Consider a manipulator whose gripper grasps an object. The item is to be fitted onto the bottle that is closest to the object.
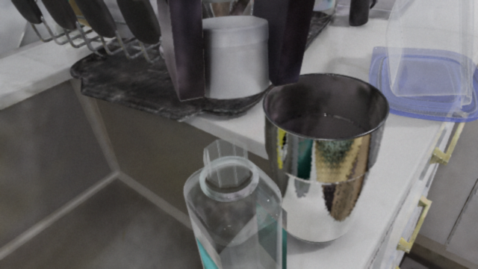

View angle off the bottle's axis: 50 degrees
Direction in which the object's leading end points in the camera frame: [0.06, 0.89, 0.46]
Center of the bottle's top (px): (225, 151)

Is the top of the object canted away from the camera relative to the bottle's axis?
Yes

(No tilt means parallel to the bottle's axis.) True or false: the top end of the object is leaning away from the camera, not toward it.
True

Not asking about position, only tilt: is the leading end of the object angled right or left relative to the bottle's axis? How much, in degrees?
2 degrees left

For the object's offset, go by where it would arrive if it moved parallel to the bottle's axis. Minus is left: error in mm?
5 mm

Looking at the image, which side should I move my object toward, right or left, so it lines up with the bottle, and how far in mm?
Left, 5 mm
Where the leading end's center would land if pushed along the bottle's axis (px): (240, 164)
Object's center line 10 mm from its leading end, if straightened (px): (228, 55)

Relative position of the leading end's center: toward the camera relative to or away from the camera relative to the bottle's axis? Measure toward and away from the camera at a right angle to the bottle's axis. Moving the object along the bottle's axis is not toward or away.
Toward

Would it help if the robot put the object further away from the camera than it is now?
Yes
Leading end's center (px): (231, 85)
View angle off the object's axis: 71 degrees
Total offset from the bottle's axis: 10 mm
